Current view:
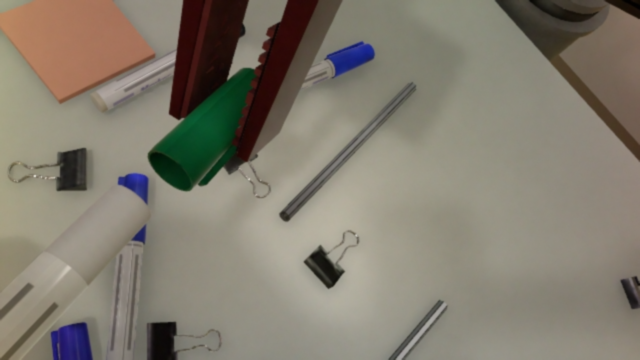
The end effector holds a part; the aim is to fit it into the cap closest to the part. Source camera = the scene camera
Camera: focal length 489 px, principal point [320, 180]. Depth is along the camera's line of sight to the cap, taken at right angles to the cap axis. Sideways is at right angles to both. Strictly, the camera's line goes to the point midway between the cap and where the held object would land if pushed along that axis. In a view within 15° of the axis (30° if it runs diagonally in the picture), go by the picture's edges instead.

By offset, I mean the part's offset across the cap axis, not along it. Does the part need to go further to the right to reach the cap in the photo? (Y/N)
Y
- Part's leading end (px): [132, 201]
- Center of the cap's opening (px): [170, 171]
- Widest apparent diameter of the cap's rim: 52 px
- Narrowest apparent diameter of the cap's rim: 21 px
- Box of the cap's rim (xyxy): [149, 152, 190, 189]
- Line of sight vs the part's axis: 70°
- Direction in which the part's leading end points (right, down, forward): [0.47, -0.67, 0.57]
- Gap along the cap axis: 13 mm
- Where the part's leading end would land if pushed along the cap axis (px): [164, 168]
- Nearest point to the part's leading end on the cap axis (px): [138, 204]
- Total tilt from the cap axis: 1°
